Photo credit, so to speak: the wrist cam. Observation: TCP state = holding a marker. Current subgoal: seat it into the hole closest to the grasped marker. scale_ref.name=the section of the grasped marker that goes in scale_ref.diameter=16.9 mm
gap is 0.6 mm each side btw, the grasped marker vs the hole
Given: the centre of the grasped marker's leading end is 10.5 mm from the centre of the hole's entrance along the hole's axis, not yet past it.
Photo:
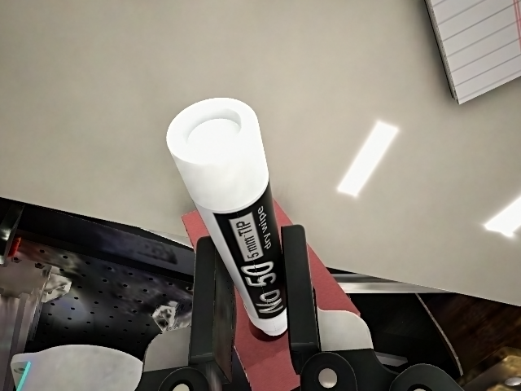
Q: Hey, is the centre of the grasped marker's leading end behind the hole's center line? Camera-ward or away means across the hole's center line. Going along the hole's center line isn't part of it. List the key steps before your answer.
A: Leading end at (274, 320), hole at (269, 322)
Gap along the axis ≈ 10.5 mm
Pushed straight in, it lands at (277, 334)
Its miss has a component of 13.9 px toward the viewer
Scale that way ≈ 2.12 px/mm
Offset = 13.9 / 2.12 = 6.6 mm
Answer: No
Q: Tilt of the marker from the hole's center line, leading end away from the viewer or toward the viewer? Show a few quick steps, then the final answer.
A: If it were straight, the marker would be seen about 32° from end-on
It's seen about 21° from end-on
Its rear end leans 32 - 21 = 11° toward the viewer, so its leading end points away from the viewer
Answer: Away
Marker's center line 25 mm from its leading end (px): (265, 295)
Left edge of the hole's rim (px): (248, 327)
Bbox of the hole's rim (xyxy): [248, 304, 290, 341]
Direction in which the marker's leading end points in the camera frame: [0.14, 0.61, 0.78]
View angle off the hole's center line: 32°
